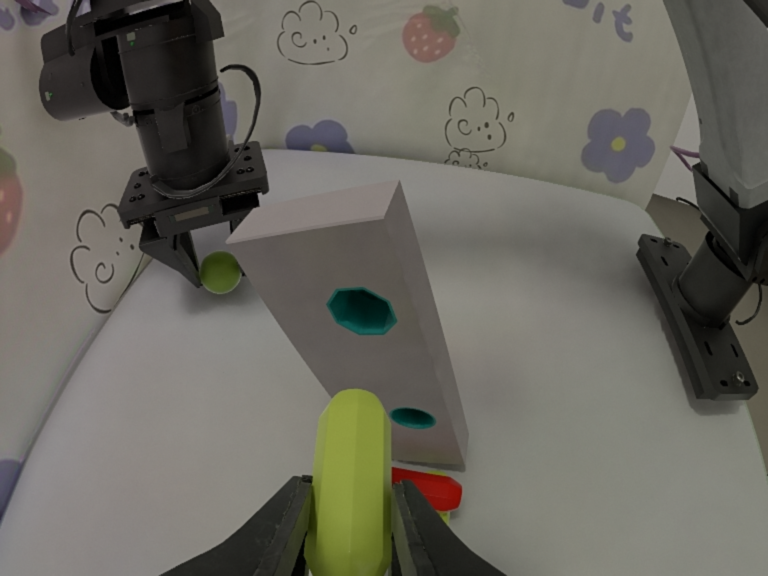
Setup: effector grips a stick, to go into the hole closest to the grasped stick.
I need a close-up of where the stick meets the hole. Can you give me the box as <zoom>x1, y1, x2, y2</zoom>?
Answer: <zoom>120, 126, 570, 576</zoom>
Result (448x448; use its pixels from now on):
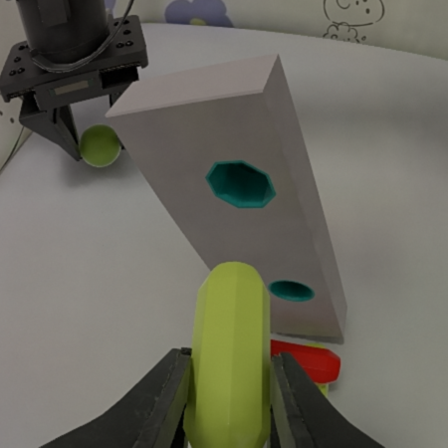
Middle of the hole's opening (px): (240, 186)
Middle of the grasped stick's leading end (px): (235, 273)
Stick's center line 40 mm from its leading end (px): (227, 410)
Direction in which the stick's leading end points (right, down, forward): [0.01, -0.64, 0.77]
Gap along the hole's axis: 0.024 m
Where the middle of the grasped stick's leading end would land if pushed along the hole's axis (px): (254, 209)
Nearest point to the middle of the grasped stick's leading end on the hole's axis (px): (216, 251)

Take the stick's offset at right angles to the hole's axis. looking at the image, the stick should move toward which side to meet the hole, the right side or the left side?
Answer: the left side

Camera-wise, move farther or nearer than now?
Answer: Nearer

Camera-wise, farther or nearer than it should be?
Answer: Farther

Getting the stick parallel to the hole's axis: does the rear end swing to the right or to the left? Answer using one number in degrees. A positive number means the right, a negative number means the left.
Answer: -11.0

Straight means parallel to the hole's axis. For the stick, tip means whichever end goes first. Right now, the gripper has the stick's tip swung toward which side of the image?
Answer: Left

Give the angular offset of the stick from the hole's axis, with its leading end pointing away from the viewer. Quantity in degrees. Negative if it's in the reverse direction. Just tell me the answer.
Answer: 7.5
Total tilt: 13.3°
